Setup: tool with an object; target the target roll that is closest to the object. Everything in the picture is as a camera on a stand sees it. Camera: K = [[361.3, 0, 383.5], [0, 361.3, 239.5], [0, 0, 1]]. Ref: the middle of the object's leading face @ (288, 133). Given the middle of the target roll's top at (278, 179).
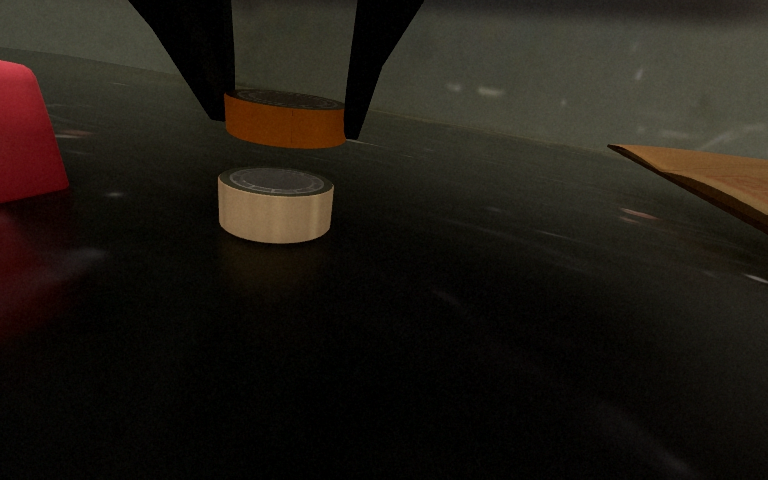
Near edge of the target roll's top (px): (277, 196)
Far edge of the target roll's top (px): (279, 166)
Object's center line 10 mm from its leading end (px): (289, 105)
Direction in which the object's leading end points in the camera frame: [-0.14, 0.88, 0.45]
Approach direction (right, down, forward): [-0.15, 0.91, 0.39]
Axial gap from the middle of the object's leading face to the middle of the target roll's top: 17.1 mm
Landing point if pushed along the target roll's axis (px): (286, 178)
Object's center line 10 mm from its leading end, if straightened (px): (289, 105)
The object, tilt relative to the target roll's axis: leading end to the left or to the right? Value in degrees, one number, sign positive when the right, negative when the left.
+2
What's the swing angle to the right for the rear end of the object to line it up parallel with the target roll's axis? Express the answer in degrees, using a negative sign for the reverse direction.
+2
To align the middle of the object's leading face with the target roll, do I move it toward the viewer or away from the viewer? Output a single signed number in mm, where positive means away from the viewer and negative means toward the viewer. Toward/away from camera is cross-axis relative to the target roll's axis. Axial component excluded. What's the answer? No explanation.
-2.6
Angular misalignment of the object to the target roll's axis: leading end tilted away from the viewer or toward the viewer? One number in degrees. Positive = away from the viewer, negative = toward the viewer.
+4
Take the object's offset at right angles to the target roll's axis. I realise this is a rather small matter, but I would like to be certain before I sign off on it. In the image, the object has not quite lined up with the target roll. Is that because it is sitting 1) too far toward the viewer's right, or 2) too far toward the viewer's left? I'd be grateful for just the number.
1
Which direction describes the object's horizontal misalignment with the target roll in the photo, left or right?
Right
